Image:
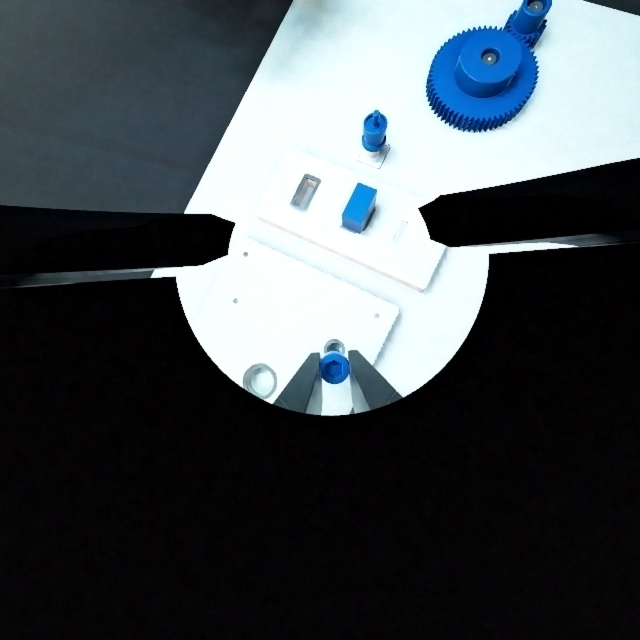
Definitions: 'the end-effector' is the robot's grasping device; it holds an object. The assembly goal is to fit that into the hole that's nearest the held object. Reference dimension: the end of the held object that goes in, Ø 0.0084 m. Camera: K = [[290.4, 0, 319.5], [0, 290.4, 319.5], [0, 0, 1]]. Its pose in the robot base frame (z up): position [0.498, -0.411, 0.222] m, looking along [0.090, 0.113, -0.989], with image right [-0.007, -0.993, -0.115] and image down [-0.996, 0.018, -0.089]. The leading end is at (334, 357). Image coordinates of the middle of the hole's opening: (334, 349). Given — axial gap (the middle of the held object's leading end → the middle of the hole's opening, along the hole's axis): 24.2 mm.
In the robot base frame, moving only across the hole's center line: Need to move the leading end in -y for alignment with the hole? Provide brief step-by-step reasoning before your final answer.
Move right ≈ -1.6 mm, along [-0.01, -1.00, 0.00]
Move down in the image ≈ -3.5 mm, along [-1.00, 0.01, 0.00]
y: -1.6 × -1.0 + -3.5 × 0.01 = 1.6 mm
=> No
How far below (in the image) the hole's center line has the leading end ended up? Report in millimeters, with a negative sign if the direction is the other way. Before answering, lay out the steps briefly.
Leading end at (334, 357), hole at (334, 349)
Gap along the axis ≈ 24.2 mm
Pushed straight in, it lands at (337, 355)
Its miss has a component of 6.0 px down in the image
Scale that way ≈ 1.7 px/mm
Offset = 6.0 / 1.7 = 3.5 mm
=> 3.5
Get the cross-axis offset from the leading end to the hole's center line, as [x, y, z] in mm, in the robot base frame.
[3.5, 1.5, 0.0]
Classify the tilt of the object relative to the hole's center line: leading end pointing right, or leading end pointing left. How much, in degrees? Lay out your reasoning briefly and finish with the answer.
Leading end at (334, 357)
20 mm back along its center line: (334, 364)
If it were straight, that would be at (331, 359)
The difference has a component of 2.8 px right
At about 2.28 px/mm, that's 2.8 / 2.28 = 1.2 mm
Its rear end leans asin(1.2 / 20) = 3° that way, so its leading end points left
=> Left, 3°
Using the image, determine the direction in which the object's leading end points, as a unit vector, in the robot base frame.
[0.11, 0.06, -0.99]
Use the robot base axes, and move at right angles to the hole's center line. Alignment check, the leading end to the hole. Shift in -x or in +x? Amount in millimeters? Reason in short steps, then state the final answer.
Move right ≈ -1.6 mm, along [-0.01, -1.00, 0.00]
Move down in the image ≈ -3.5 mm, along [-1.00, 0.01, 0.00]
x: -1.6 × -0.01 + -3.5 × -1.0 = 3.5 mm
=> +x, 3.5 mm
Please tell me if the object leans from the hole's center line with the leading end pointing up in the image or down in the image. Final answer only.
Up
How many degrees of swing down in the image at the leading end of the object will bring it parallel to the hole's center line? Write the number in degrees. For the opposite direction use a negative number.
7
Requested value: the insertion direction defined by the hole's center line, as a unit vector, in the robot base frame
[0.00, 0.00, -1.00]
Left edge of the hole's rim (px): (327, 349)
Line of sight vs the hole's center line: 4°
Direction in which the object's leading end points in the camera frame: [0.05, -0.02, 1.00]
